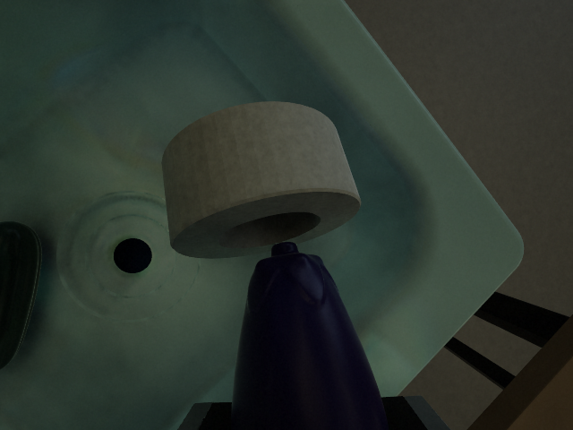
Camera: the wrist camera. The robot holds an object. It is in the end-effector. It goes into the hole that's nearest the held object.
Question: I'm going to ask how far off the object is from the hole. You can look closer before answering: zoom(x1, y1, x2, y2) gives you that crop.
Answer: zoom(80, 100, 410, 430)
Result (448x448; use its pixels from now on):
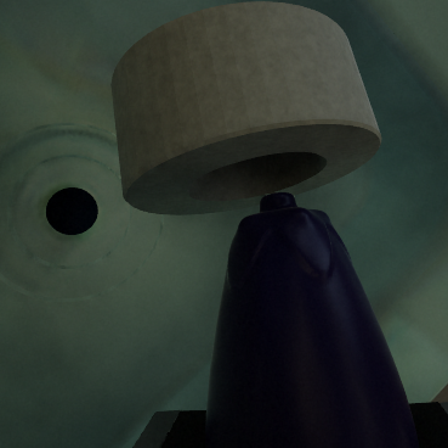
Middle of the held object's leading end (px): (276, 193)
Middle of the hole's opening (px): (258, 179)
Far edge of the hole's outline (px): (263, 194)
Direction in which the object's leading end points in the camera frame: [-0.14, -0.95, 0.27]
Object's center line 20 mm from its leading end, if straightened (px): (300, 295)
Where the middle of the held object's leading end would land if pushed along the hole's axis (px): (272, 176)
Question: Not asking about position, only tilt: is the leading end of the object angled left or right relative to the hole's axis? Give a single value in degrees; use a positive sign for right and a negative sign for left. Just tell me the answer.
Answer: +5
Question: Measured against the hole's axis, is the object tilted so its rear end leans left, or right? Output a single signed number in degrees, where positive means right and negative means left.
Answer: -5
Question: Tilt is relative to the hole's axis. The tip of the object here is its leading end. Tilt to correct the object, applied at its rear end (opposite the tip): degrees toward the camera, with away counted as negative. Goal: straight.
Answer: 2°
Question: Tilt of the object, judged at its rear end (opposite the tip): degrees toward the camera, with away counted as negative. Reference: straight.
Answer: -2°
